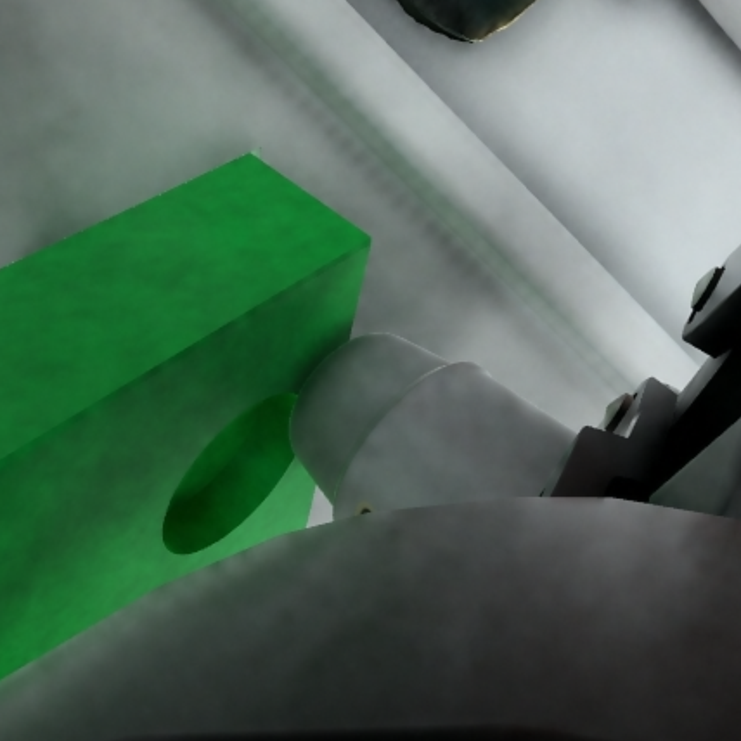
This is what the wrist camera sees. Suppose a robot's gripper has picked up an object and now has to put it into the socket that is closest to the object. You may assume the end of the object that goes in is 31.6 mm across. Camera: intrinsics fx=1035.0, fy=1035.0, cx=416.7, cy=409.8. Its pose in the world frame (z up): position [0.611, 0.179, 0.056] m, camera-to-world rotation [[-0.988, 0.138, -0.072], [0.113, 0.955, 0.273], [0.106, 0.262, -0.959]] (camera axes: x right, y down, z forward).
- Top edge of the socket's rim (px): [301, 397]
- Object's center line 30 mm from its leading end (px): [453, 485]
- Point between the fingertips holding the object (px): [577, 578]
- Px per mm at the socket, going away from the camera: 2.2
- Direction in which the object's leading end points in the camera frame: [-0.72, -0.58, 0.39]
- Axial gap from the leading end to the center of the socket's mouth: 3 mm
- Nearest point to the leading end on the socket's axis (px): [248, 483]
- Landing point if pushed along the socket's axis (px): [325, 379]
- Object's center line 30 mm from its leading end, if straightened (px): [460, 482]
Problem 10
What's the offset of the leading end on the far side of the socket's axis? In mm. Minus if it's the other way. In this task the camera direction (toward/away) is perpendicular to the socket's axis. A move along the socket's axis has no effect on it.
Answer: 3
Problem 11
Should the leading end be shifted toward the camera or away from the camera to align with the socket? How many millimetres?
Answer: Toward, 3 mm
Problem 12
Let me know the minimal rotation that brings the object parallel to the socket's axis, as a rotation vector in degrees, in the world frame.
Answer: [-3, -5, 1]
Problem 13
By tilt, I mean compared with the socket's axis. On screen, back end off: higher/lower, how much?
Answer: Lower, 2.5°
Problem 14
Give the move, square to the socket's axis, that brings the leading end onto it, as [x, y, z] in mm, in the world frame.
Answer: [17.9, 13.6, 8.0]
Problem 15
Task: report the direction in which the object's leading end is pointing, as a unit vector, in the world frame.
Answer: [0.60, -0.53, -0.60]
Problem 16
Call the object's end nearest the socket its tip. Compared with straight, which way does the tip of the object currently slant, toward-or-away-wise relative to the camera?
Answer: Away from the camera
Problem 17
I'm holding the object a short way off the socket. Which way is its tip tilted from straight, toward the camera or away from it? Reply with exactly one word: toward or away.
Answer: away
